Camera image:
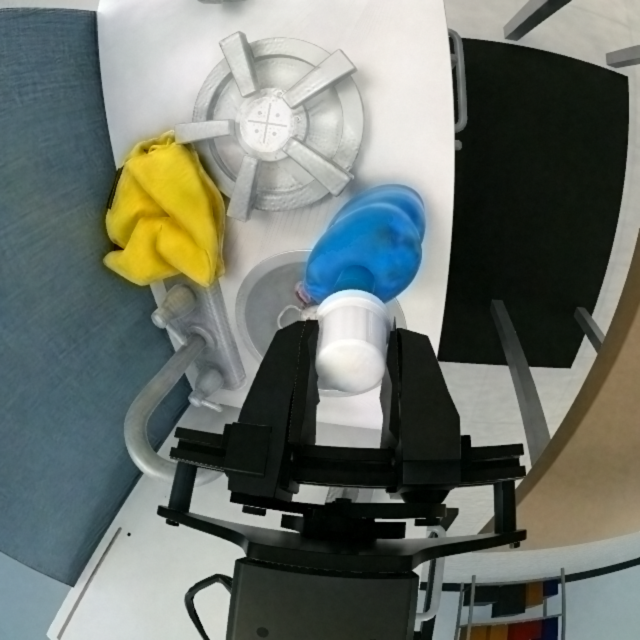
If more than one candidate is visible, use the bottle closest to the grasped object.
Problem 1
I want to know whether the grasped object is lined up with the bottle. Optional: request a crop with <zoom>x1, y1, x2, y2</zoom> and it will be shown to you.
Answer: <zoom>250, 260, 410, 420</zoom>
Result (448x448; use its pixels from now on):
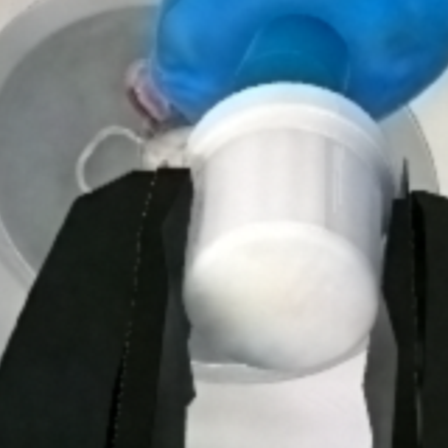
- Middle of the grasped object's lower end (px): (287, 174)
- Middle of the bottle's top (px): (285, 99)
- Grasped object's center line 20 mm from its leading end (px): (282, 284)
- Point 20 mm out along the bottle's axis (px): (257, 179)
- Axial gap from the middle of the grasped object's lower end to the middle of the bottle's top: 19.1 mm
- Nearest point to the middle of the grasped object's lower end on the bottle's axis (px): (258, 175)
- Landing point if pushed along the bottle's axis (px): (311, 98)
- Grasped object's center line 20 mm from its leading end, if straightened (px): (253, 281)
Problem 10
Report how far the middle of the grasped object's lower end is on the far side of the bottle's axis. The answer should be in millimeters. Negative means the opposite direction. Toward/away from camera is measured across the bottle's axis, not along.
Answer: -1.5
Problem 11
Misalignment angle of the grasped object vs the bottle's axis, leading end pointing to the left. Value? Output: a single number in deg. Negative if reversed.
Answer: 8
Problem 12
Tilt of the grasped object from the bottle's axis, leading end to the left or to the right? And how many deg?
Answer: Left, 8 degrees
